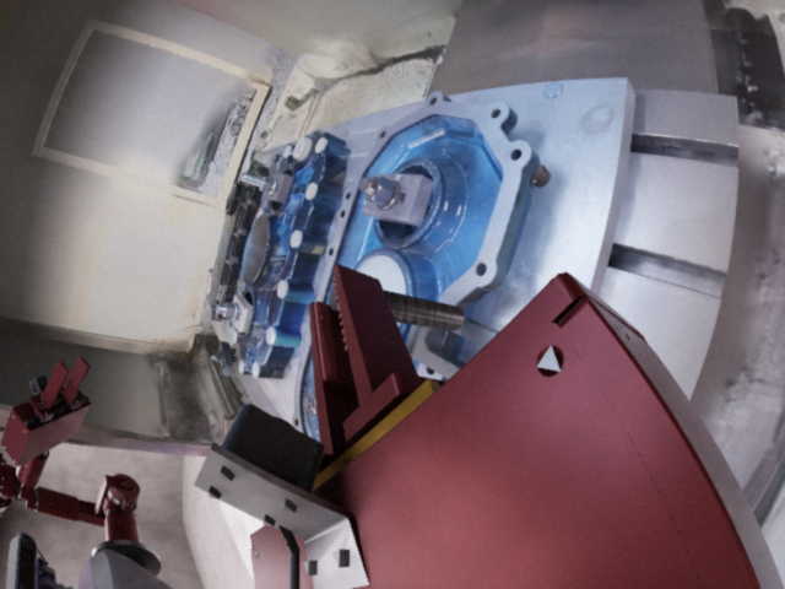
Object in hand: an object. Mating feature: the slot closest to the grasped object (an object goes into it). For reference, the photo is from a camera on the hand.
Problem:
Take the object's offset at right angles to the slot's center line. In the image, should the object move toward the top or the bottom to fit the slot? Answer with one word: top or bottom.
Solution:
bottom
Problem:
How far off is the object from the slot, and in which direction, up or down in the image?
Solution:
18.7 mm up
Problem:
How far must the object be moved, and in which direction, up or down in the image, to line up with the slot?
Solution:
18.7 mm down
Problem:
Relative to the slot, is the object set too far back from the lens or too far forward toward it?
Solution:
Too far forward toward the lens, 8.5 mm.
